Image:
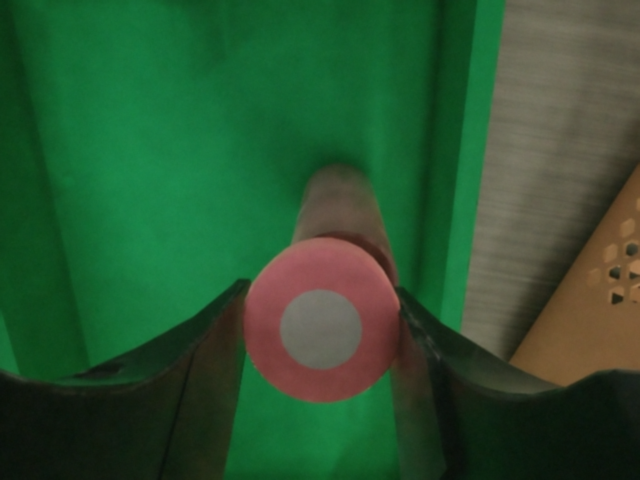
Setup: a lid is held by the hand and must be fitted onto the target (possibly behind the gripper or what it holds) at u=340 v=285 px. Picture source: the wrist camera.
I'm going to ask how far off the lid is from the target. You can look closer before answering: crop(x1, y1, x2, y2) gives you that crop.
crop(140, 150, 430, 440)
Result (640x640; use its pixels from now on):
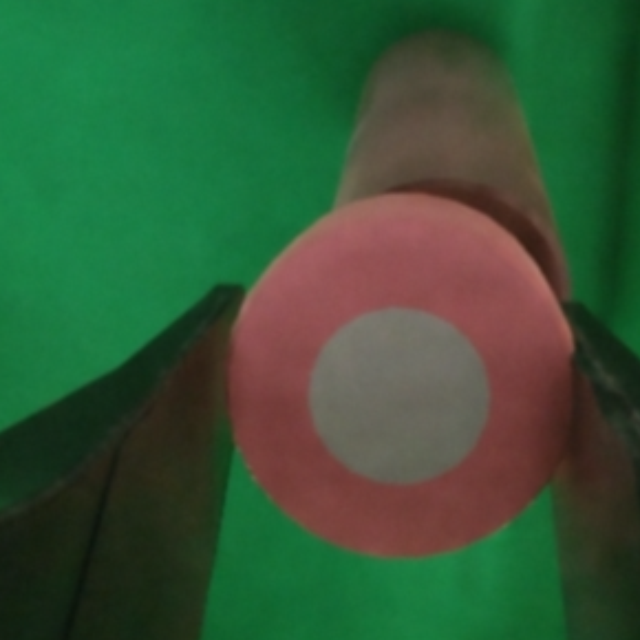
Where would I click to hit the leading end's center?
(405, 344)
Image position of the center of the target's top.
(442, 298)
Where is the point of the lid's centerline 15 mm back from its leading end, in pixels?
(402, 373)
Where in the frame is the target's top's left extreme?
(313, 296)
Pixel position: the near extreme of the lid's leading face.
(408, 192)
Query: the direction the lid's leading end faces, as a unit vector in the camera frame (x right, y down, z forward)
[0.04, -0.10, 0.99]
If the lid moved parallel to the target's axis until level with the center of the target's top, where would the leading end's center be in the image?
(408, 294)
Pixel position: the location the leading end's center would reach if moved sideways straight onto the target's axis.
(443, 349)
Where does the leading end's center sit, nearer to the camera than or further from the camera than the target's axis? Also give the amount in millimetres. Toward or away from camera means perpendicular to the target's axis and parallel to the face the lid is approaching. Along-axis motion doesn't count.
Nearer, 0.6 mm
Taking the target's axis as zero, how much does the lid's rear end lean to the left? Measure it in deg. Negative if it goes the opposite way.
+1
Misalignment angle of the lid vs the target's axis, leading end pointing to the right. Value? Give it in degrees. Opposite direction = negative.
+1
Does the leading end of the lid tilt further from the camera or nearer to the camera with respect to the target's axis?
Further
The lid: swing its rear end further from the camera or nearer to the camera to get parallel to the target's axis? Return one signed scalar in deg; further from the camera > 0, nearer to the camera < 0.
+15
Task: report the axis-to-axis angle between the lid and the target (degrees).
15°
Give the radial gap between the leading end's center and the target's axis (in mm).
5.5 mm
